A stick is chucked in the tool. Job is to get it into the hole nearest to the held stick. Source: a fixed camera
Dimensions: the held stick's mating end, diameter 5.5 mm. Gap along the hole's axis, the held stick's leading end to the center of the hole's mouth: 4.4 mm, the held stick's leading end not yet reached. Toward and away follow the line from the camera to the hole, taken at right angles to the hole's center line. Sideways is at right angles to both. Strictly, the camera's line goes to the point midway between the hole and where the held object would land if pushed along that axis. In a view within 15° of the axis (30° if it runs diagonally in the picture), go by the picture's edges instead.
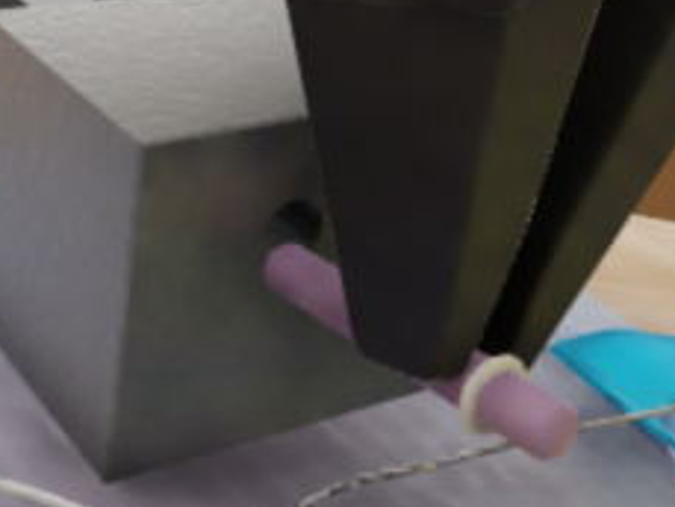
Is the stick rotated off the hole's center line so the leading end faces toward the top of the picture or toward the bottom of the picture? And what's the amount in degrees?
down, 6 degrees
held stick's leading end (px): [279, 263]
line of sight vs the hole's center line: 48 degrees
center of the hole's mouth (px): [292, 232]
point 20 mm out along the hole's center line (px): [405, 323]

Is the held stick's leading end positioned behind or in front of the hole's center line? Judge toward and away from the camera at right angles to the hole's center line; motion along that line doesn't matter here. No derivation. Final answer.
in front
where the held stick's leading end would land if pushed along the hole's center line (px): [257, 244]
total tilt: 7 degrees
